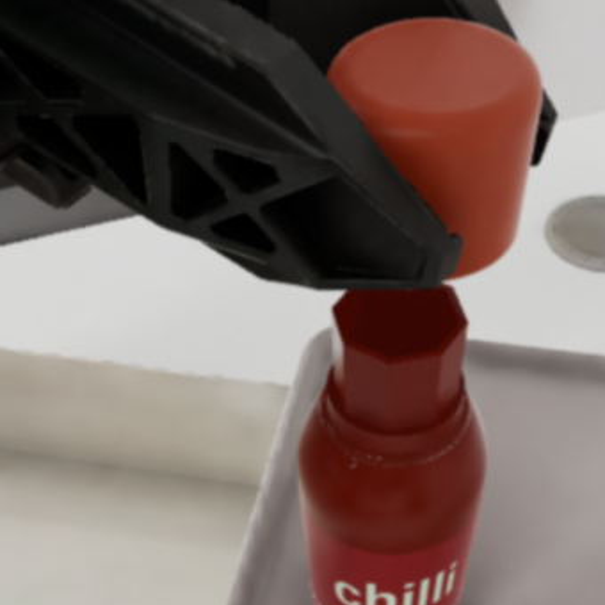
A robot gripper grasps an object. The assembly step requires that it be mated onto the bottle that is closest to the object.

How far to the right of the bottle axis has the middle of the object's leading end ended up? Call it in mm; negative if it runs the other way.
3.0
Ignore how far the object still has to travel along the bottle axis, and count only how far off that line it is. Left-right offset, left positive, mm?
-3.0 mm
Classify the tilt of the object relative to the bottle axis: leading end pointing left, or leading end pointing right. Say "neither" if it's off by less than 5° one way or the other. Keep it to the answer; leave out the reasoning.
neither
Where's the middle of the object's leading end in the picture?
(423, 222)
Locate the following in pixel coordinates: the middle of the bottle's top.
(400, 315)
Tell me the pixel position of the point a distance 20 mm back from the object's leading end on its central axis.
(434, 67)
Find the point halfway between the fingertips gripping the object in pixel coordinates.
(502, 210)
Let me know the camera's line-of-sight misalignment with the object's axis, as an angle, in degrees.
60°
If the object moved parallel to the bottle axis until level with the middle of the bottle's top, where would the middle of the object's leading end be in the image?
(416, 313)
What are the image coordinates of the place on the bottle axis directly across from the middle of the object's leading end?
(404, 224)
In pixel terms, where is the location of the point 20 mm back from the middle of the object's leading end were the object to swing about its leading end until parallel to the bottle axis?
(434, 70)
